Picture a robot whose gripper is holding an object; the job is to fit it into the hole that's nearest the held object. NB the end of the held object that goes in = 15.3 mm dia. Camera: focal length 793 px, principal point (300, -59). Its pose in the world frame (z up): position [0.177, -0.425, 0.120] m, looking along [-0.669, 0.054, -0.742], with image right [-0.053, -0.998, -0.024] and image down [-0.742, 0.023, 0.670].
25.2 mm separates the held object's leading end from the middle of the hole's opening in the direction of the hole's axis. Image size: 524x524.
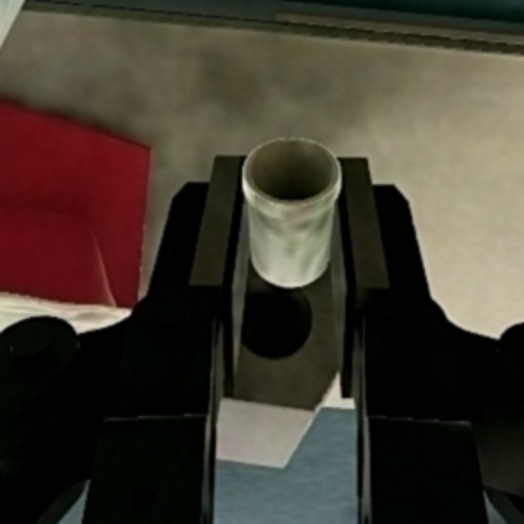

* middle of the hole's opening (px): (272, 315)
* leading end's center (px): (290, 259)
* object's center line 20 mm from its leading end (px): (291, 177)
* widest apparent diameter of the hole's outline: 84 px
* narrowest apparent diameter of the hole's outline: 79 px
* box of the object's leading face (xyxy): [251, 229, 329, 292]
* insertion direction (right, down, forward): [-0.17, 0.73, 0.66]
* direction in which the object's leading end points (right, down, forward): [-0.02, 0.89, 0.45]
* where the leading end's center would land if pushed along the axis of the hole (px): (270, 315)
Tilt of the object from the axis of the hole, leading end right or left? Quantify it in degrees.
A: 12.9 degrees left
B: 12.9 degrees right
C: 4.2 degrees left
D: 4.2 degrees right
B
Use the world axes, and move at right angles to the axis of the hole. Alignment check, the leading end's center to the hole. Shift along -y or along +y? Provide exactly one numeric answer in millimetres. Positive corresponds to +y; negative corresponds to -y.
-0.4
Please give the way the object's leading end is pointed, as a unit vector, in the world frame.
[-0.96, 0.06, 0.27]
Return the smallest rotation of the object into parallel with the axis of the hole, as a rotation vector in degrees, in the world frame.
[-3, -15, -9]
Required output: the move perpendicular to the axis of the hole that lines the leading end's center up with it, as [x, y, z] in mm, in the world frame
[-0.1, -0.4, 0.0]
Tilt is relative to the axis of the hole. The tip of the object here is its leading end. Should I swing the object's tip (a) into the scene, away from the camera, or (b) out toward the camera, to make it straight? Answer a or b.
a
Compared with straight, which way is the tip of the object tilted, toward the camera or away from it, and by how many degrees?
Toward the camera, 12.5°
